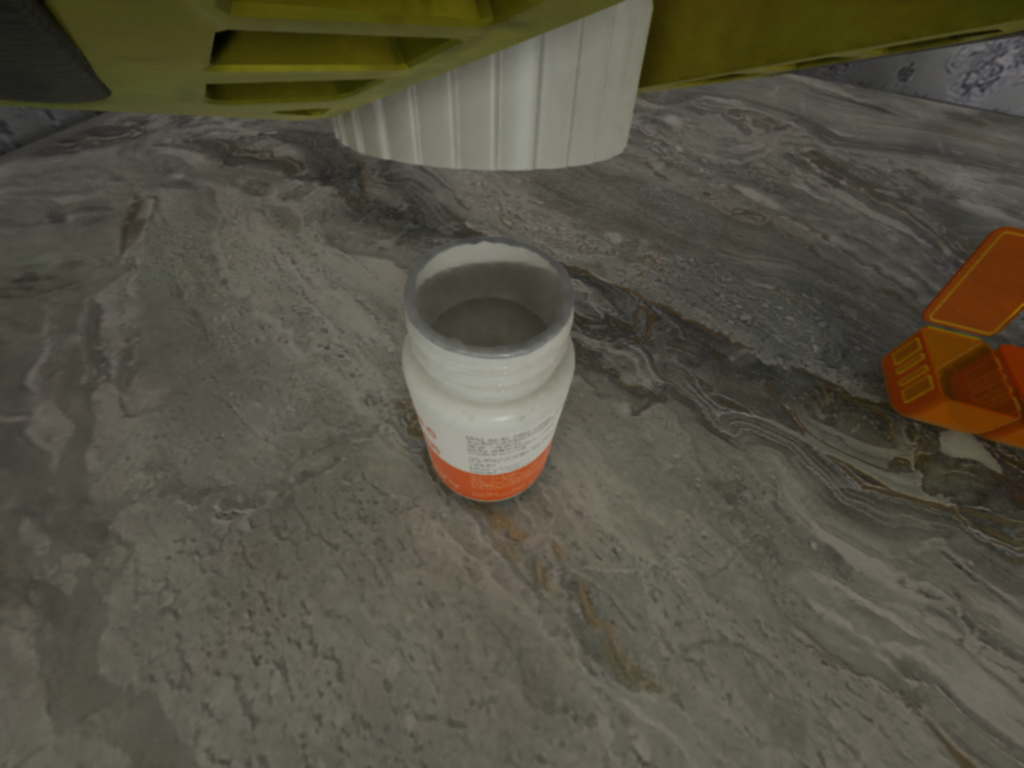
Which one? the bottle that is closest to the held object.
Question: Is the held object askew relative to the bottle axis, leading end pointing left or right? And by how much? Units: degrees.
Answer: 0°

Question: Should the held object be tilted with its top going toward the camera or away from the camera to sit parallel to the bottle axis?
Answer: Toward

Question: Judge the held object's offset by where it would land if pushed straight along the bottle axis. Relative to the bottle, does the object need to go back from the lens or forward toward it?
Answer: Forward toward the lens, 2 mm.

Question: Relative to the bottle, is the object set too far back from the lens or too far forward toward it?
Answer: Too far back from the lens, 2 mm.

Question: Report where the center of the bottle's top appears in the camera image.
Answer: (490, 288)

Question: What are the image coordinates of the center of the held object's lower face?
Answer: (484, 133)

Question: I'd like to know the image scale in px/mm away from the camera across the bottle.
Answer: 3.4

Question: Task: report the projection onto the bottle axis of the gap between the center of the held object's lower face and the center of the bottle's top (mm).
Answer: 29

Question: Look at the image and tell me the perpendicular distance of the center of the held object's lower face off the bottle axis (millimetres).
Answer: 2
